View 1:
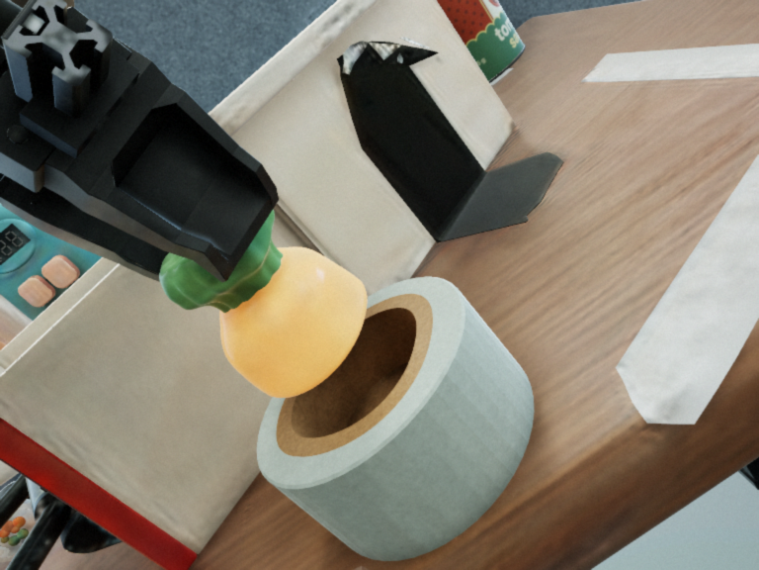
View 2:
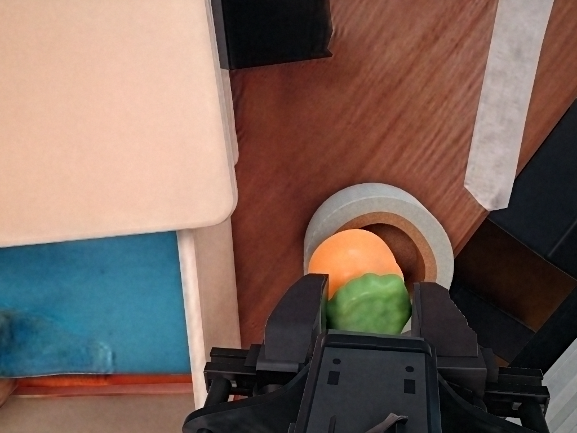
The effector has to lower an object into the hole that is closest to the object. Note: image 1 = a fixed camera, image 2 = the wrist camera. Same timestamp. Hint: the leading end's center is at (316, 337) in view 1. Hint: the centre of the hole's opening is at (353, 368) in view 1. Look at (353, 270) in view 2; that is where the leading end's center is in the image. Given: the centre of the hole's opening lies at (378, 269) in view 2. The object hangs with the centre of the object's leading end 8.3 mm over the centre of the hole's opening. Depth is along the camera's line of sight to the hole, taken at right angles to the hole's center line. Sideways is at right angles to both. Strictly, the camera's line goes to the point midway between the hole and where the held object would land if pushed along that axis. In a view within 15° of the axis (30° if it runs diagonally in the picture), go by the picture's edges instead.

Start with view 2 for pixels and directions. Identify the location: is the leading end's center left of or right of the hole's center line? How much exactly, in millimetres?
10.7 mm left

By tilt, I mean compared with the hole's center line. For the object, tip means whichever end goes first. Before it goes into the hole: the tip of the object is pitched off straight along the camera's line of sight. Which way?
Toward the lens

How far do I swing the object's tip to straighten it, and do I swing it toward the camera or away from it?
7°, away from the camera

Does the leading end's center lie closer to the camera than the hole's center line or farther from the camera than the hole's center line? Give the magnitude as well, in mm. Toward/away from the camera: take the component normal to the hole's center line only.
6.2 mm closer
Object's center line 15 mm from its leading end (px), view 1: (276, 304)
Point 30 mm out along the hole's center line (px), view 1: (273, 288)
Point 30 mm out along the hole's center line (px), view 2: (388, 295)
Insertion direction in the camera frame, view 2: [0.03, -0.24, 0.97]
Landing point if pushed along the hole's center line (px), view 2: (351, 263)
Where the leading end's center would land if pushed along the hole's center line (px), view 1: (336, 357)

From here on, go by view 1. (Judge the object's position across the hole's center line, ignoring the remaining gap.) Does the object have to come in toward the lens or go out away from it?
in

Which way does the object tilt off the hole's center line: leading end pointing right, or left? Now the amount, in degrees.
5 deg right

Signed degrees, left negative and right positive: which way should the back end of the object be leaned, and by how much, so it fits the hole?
+5°
